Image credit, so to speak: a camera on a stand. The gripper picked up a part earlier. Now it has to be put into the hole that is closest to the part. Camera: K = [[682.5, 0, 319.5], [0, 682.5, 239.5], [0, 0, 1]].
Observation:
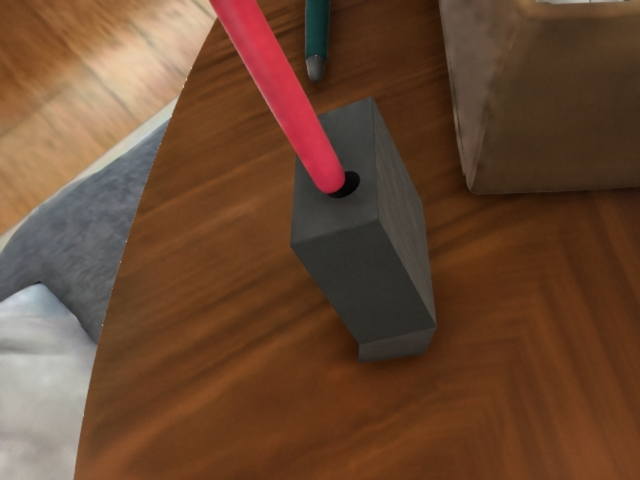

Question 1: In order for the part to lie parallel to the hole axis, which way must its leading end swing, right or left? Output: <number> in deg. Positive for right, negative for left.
1
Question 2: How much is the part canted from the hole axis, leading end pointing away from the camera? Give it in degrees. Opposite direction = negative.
0
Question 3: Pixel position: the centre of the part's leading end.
(333, 185)
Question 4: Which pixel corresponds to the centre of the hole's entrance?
(343, 184)
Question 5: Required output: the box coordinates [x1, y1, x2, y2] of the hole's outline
[326, 171, 360, 198]
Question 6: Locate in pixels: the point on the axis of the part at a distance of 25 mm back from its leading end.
(297, 119)
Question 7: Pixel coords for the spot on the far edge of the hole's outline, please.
(337, 174)
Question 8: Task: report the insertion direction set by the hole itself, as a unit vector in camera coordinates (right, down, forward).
[0.41, 0.62, 0.67]
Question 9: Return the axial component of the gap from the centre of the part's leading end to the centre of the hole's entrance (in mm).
1.3 mm
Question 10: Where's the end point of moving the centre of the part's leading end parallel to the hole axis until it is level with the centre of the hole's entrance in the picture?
(335, 188)
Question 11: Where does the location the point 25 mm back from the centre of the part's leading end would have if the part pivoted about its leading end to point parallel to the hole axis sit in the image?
(296, 120)
